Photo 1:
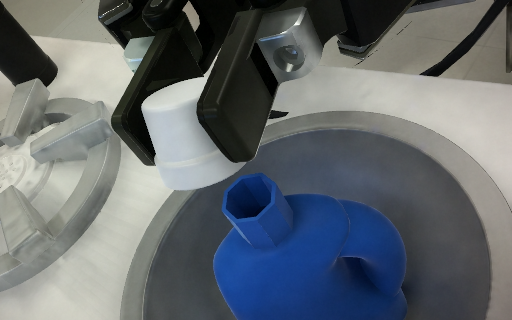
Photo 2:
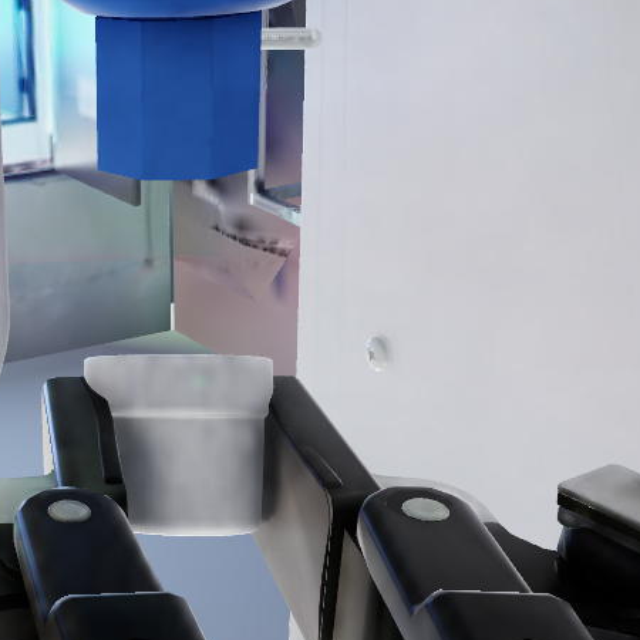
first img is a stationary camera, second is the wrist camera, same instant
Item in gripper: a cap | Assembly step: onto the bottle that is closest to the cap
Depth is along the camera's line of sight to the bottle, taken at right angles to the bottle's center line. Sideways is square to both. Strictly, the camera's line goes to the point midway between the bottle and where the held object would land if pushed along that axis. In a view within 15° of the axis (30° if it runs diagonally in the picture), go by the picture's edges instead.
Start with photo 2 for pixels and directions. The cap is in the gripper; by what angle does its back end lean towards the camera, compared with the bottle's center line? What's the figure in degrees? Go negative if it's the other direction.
+25
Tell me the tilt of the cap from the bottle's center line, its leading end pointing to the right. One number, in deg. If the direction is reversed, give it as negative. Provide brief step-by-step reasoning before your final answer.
Leading end at (177, 358)
20 mm back along its center line: (178, 506)
If it were straight, that would be at (177, 489)
The difference has a component of 1.2 px to the right
At about 7.33 px/mm, that's 1.2 / 7.33 = 0.2 mm
Its back end leans asin(0.2 / 20) = 1° that way, so its leading end points to the left
Final answer: -1
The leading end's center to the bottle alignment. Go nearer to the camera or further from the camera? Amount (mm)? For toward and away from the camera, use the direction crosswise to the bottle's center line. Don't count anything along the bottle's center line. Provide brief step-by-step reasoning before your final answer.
Photo 2: leading end at (177, 358), bottle at (177, 162)
Photo 1: leading end at (206, 167), bottle at (248, 197)
Let g be the gap along the axis, d the offset away from photo 2's camera, and s the offset to the right in photo 2
s ≈ -0.1 mm
In photo 2 it looks 27.0 mm out along the axis: 0.98 g - 0.22 d = 27.0
In photo 1 it looks -5.2 mm across the axis (right is positive): -0.55 d + 0.84 s = -5.2
Solving: g = 29.6 mm, d = 9.3 mm
Final answer: 9.3 mm nearer
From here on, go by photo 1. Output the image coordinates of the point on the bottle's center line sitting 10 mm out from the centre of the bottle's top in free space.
(237, 179)
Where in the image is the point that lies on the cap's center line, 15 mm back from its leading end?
(188, 118)
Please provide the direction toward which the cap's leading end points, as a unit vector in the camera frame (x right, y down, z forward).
[0.28, 0.87, 0.41]
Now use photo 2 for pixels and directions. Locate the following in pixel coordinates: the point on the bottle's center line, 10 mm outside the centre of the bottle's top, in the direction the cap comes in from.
(177, 240)
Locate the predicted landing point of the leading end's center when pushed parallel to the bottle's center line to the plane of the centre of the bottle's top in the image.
(176, 146)
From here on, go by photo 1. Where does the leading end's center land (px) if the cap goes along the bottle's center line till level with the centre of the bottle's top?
(245, 221)
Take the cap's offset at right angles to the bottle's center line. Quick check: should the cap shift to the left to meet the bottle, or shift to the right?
It should shift to the right.
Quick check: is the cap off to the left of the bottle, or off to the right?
It's off to the left.
